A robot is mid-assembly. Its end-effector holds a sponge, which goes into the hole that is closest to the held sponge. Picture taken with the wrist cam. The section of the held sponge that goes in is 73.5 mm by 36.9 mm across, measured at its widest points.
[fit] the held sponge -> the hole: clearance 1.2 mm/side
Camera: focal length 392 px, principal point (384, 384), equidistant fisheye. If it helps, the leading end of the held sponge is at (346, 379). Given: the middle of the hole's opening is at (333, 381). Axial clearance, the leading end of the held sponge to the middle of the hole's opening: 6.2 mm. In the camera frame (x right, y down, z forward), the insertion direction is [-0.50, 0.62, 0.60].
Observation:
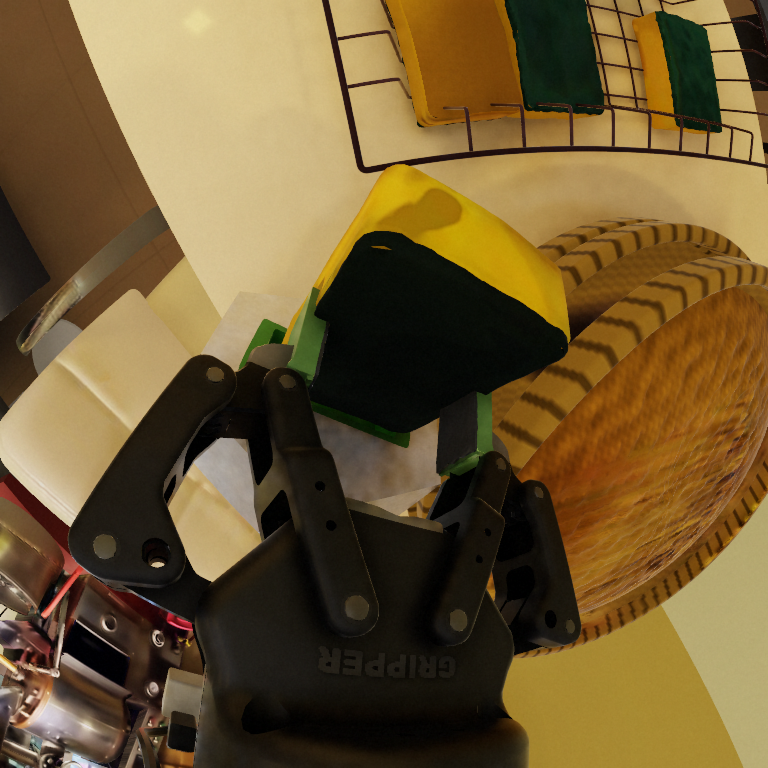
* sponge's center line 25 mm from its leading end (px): (368, 359)
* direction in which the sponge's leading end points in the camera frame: [-0.46, 0.34, 0.82]
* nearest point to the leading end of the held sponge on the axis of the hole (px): (338, 373)
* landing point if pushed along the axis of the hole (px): (341, 387)
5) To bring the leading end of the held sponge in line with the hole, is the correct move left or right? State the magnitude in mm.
left, 4.8 mm
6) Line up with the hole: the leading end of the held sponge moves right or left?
left
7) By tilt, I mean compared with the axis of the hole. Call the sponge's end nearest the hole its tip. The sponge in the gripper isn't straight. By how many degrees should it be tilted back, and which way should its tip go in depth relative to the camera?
20°, tip toward the camera
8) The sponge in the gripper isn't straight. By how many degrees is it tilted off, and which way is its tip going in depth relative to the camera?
20°, tip away from the camera
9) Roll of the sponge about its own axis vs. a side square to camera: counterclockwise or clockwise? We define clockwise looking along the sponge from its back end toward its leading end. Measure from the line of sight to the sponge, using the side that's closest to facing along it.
counterclockwise
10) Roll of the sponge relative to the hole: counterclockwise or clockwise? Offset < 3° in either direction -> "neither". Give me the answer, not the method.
neither
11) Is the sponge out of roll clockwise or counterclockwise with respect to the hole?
counterclockwise
